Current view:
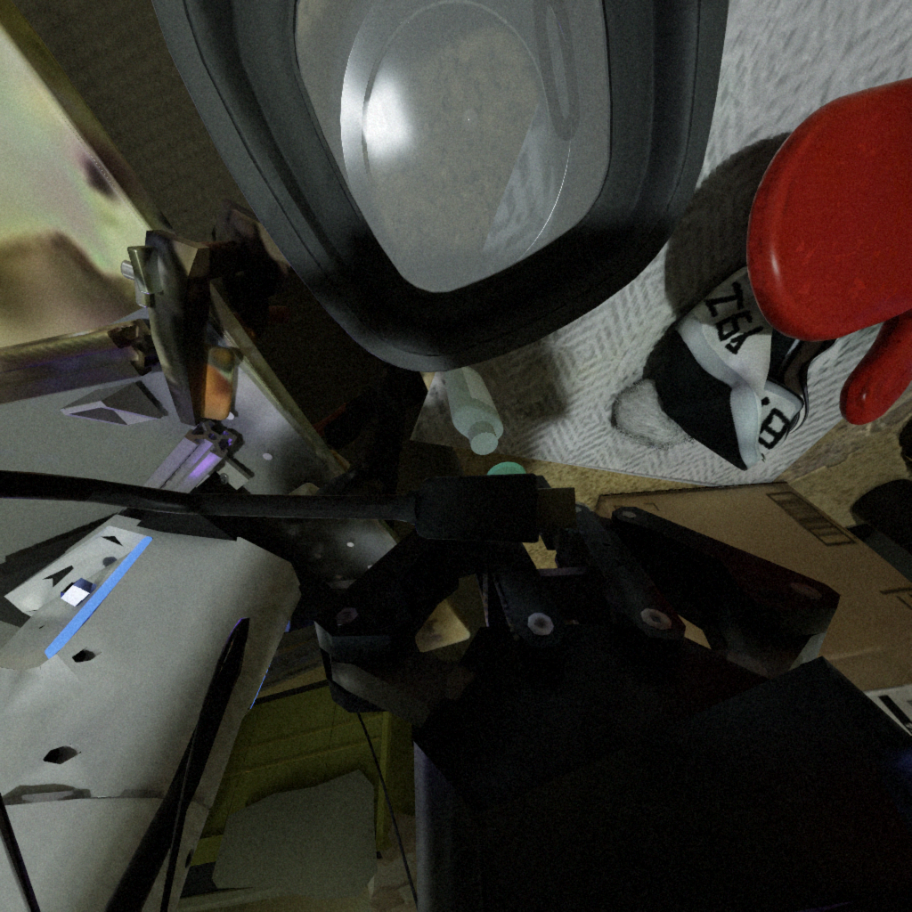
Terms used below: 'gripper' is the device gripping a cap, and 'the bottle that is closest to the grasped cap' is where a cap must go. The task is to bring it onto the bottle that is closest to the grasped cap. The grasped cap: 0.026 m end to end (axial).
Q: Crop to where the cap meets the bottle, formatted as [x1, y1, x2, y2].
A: [450, 420, 550, 520]
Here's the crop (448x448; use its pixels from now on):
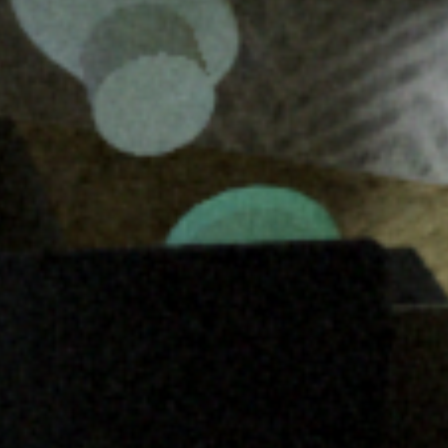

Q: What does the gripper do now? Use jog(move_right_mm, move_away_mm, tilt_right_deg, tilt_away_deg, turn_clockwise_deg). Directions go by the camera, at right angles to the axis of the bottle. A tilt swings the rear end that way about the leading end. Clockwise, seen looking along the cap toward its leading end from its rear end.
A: jog(-5.9, -2.2, 3, 1, 0)
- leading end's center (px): (249, 254)
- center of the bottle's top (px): (154, 105)
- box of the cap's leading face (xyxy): [160, 185, 339, 319]
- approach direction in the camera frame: [-0.11, -0.61, 0.79]
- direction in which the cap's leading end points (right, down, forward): [-0.05, -0.62, 0.79]
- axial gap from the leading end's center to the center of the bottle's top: 32.3 mm
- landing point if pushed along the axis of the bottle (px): (197, 104)
